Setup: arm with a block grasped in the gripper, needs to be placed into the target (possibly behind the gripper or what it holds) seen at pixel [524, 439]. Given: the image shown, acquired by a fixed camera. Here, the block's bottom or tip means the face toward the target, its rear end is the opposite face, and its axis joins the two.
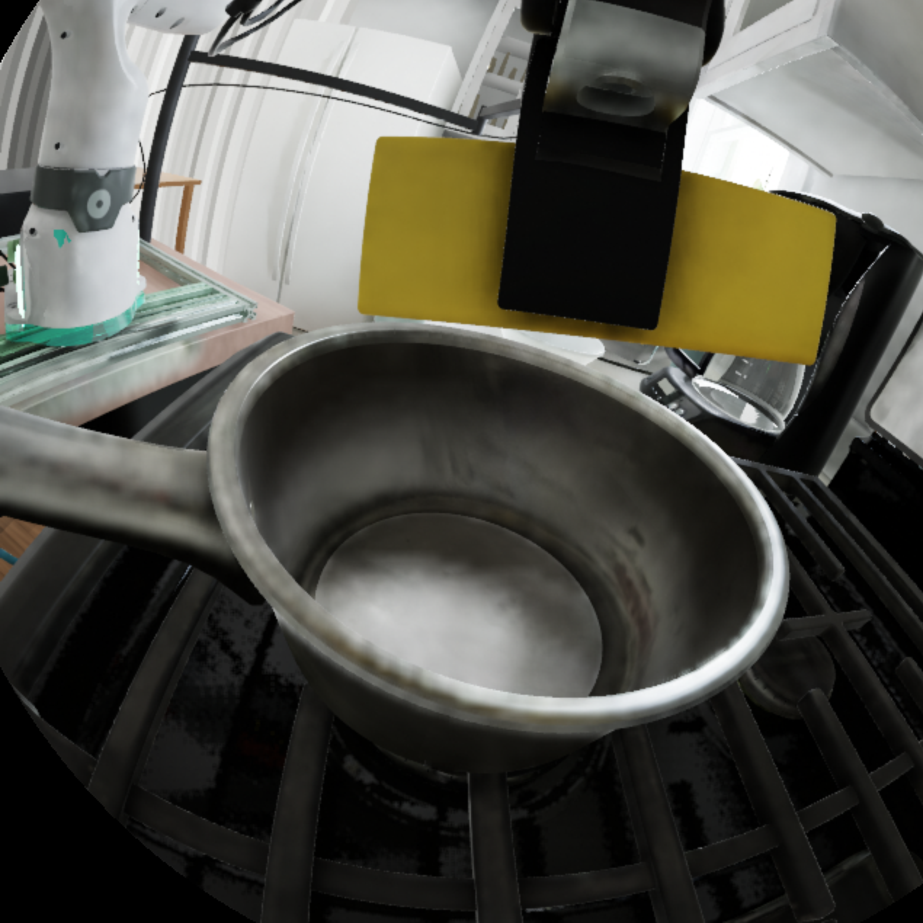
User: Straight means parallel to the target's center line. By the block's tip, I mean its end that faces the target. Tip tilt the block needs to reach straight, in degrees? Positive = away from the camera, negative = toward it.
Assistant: +5°
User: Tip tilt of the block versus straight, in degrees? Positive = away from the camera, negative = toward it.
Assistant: -5°
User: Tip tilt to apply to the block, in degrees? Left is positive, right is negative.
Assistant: +14°
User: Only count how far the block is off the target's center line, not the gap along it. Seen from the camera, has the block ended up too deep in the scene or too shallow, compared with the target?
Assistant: Too shallow
